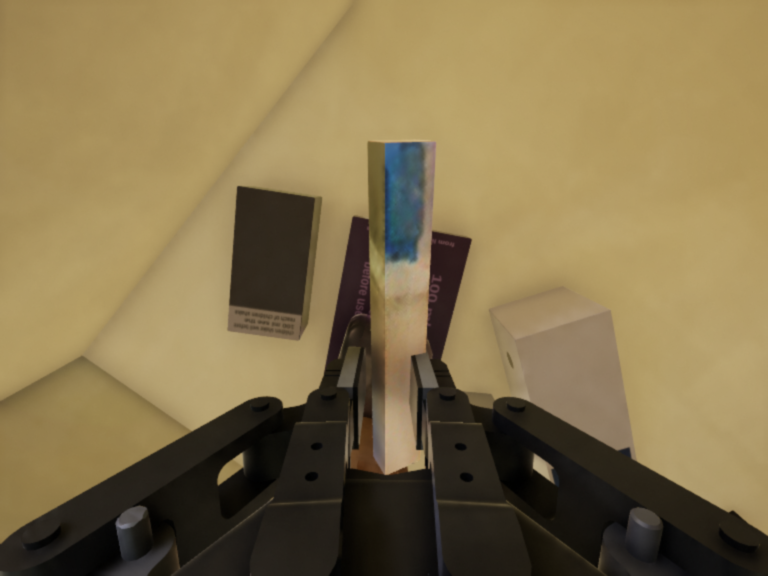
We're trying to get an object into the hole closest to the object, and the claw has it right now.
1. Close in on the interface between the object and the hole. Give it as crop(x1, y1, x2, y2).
crop(310, 350, 490, 530)
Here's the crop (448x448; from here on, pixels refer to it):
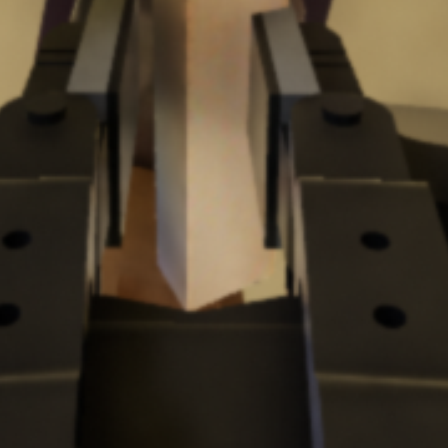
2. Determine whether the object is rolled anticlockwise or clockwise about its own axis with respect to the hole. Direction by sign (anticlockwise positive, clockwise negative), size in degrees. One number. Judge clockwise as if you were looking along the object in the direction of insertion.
27
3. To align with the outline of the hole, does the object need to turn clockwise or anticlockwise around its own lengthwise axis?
Clockwise
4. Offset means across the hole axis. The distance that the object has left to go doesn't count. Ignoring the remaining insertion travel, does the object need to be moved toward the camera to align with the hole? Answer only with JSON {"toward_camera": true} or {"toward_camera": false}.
{"toward_camera": true}
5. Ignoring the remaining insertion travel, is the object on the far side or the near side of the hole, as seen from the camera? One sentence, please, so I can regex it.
It is on the far side.
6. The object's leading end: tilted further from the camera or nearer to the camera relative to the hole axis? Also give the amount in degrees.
13 deg further
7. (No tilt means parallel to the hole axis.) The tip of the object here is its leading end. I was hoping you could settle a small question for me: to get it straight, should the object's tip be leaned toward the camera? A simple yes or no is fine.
Yes
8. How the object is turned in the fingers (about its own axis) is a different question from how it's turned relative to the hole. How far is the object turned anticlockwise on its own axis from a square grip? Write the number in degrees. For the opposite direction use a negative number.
27
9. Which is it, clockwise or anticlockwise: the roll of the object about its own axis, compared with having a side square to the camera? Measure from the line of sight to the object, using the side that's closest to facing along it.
Anticlockwise
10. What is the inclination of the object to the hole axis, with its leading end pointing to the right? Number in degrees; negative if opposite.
13
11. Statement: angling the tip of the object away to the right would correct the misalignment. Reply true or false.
false
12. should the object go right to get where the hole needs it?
no
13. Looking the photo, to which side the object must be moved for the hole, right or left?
Left
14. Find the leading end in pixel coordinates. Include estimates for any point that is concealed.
(215, 270)
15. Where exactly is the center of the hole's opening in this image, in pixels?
(169, 310)
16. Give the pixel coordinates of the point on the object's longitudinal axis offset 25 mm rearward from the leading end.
(217, 161)
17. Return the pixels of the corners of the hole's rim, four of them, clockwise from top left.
(118, 273), (219, 295), (223, 349), (115, 326)
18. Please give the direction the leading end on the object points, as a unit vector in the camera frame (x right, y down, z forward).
[0.00, 0.92, 0.40]
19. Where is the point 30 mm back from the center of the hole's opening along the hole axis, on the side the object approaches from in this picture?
(216, 162)
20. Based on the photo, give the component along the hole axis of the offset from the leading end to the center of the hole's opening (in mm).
5.0
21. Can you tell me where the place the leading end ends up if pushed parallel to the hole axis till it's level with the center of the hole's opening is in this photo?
(207, 293)
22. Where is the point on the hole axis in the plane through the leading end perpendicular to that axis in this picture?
(177, 286)
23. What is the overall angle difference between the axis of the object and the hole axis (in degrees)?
18
